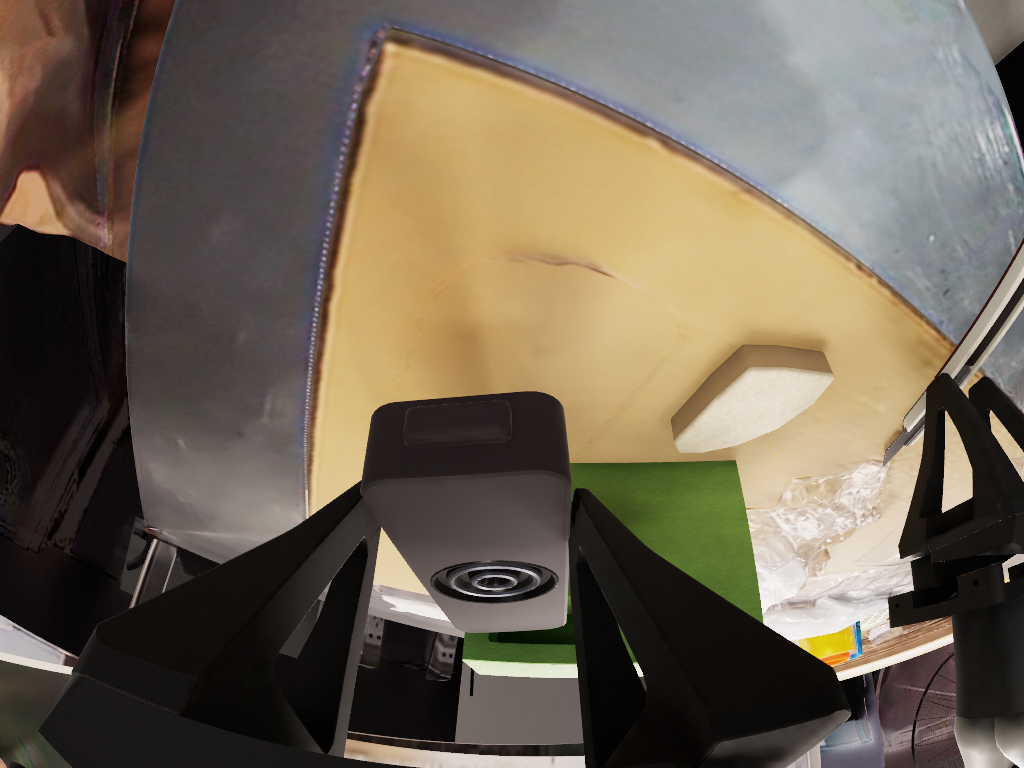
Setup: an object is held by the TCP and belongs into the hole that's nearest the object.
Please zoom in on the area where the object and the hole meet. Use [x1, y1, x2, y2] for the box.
[290, 340, 640, 690]
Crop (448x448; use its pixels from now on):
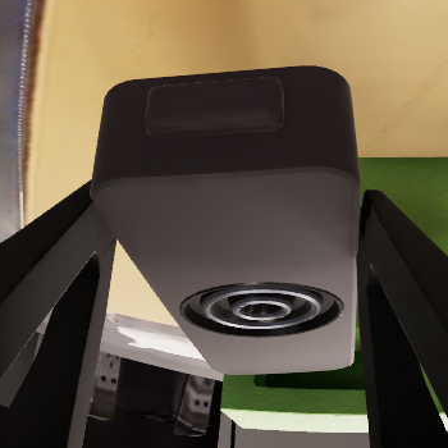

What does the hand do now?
Twist the object 6° clockwise, as seen from its rear end. Move the object 13.4 mm right and 3.9 mm down in the image. Then guide it straight in.

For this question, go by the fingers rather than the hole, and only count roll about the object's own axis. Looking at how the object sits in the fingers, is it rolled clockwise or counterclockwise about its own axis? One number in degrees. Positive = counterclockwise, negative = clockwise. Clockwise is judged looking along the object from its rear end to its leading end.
+3

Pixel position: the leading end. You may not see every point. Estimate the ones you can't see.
x=283, y=345

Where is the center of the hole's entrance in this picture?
x=325, y=357

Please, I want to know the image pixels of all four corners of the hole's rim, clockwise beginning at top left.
x=257, y=324, x=395, y=327, x=395, y=389, x=252, y=386

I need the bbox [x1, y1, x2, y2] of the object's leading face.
[226, 313, 343, 376]

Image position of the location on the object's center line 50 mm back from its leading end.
x=266, y=294

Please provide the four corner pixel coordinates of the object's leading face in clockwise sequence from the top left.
x=226, y=319, x=339, y=313, x=343, y=370, x=226, y=376

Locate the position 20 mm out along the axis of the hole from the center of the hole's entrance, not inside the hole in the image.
x=324, y=343

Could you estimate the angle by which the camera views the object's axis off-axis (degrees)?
16°

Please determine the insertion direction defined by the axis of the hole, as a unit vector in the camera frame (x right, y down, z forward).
[0.07, 0.65, 0.76]

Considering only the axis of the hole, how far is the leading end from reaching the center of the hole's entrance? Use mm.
Can't tell exactly when looking along the axis: probably 0 to 8 mm. A side view would settle it.

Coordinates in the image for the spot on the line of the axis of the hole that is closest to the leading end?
x=325, y=355

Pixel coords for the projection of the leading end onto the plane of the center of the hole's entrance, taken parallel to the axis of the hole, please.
x=284, y=347

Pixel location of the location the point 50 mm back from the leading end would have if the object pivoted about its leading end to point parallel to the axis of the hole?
x=269, y=298

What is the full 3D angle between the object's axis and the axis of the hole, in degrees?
1°

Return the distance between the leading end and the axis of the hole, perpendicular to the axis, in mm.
14.0 mm
